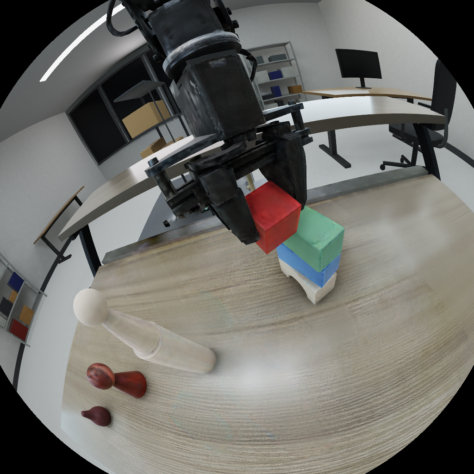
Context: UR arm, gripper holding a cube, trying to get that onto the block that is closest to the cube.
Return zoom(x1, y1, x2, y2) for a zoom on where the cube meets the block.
zoom(130, 90, 380, 340)
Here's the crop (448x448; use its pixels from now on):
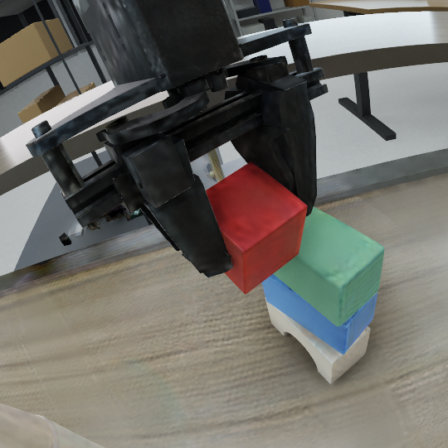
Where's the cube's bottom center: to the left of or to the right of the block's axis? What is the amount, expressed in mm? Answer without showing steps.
Left, 27.6 mm
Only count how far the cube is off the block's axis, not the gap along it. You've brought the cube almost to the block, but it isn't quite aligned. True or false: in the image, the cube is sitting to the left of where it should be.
True
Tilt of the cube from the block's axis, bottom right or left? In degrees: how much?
Left, 10°
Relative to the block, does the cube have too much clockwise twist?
No.
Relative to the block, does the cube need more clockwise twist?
Yes.
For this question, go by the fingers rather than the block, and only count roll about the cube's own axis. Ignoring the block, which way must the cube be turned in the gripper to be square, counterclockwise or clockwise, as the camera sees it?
It must be turned clockwise in the gripper.
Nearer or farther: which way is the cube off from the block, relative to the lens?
Nearer
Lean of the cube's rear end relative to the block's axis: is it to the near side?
Yes
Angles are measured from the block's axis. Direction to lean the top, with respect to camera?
Away from the camera.
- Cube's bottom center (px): (250, 250)
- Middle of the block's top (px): (313, 232)
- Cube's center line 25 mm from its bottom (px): (249, 210)
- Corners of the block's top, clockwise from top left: (247, 222), (291, 192), (386, 246), (340, 288)
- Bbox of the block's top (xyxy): [247, 192, 386, 288]
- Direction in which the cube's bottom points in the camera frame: [0.16, 0.52, 0.84]
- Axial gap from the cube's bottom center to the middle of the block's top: 6.2 mm
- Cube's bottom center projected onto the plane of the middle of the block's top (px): (253, 260)
